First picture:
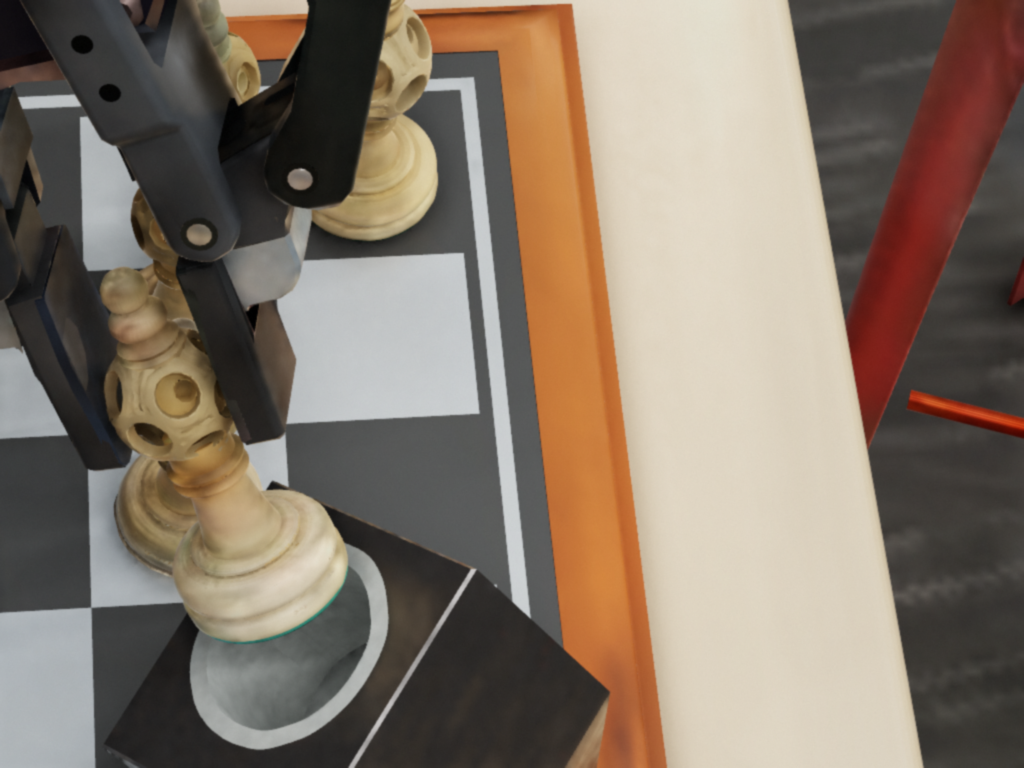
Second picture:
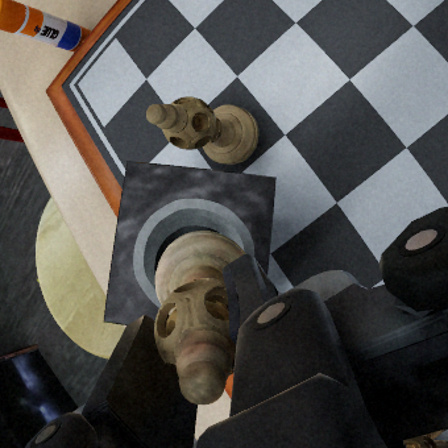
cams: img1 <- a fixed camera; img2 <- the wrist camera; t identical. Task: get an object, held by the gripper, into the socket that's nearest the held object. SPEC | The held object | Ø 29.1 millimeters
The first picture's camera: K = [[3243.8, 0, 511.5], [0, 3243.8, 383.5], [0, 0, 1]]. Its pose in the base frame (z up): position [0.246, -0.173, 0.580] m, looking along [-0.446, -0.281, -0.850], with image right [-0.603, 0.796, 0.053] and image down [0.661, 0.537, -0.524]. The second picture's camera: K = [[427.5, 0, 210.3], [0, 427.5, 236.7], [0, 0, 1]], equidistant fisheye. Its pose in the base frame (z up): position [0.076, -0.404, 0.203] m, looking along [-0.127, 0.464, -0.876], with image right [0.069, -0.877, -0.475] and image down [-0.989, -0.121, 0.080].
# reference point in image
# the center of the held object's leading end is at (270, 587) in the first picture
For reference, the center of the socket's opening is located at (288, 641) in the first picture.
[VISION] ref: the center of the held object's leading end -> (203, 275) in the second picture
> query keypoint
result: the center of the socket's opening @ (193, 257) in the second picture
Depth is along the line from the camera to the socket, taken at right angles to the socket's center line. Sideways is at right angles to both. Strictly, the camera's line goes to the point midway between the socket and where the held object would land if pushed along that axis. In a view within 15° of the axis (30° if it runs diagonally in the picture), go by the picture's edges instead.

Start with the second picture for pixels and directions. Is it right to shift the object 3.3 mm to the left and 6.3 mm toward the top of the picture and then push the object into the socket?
Not yet. Tilt the object's tail end 21° toward the top of the picture, pivoting on its leading end. Then make that move, and guide it straight in.
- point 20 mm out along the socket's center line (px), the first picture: (223, 588)
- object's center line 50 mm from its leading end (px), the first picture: (165, 362)
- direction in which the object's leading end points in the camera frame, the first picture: [0.30, 0.76, 0.57]
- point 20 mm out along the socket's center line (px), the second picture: (191, 249)
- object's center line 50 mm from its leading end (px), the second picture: (202, 346)
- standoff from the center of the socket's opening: 6.4 mm
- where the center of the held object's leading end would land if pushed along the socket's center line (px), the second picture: (203, 277)
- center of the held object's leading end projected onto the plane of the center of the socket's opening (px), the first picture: (291, 604)
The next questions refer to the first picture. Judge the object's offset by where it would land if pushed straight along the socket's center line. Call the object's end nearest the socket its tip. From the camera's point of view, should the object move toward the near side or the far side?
Toward the near side.
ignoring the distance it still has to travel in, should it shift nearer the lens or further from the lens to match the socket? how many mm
nearer the lens, 5.0 mm
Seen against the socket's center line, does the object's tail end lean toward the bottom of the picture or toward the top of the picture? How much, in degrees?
up, 20°
